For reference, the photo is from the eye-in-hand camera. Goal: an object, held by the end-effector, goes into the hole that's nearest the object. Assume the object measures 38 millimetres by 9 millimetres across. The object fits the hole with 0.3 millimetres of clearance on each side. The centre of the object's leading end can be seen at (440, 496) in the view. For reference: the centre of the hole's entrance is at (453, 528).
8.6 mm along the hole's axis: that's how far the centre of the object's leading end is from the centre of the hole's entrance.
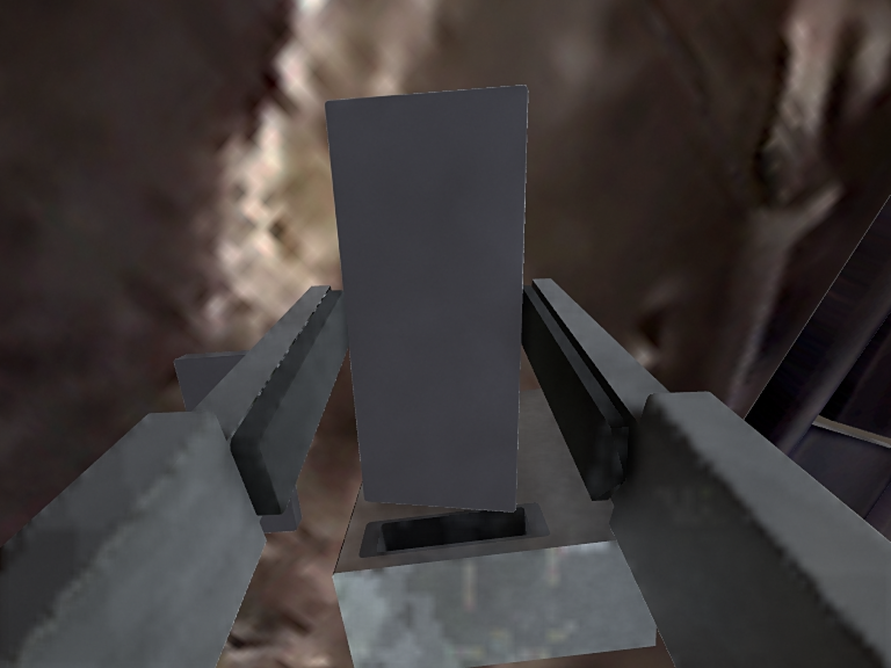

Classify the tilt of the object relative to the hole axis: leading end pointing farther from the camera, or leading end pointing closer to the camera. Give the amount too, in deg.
farther, 2 deg
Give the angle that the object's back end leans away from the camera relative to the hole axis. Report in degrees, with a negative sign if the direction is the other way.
-2
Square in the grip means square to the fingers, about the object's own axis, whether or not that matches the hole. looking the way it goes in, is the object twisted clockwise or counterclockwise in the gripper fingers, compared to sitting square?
clockwise
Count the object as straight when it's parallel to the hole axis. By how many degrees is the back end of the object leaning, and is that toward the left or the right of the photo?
5°, toward the right.
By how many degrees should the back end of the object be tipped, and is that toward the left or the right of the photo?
5°, toward the left.
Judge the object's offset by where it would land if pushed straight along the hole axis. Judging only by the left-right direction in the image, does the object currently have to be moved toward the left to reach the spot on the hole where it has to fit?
No
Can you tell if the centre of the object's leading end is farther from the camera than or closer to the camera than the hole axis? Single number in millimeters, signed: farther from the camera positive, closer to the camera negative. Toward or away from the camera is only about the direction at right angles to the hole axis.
+2
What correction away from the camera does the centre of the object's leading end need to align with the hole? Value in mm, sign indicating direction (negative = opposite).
-2
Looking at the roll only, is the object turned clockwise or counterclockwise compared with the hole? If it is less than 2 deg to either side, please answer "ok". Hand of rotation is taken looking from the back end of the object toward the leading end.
clockwise
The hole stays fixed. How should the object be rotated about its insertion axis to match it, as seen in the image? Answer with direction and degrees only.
counterclockwise 9 degrees
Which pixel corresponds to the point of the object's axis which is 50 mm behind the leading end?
(433, 304)
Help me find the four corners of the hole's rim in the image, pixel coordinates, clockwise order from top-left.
(381, 523), (523, 506), (532, 534), (375, 552)
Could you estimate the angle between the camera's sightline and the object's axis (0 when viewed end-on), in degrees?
51 deg
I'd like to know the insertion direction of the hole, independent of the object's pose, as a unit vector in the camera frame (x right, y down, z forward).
[0.12, 0.96, 0.24]
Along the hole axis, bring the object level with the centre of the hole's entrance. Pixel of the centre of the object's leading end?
(444, 524)
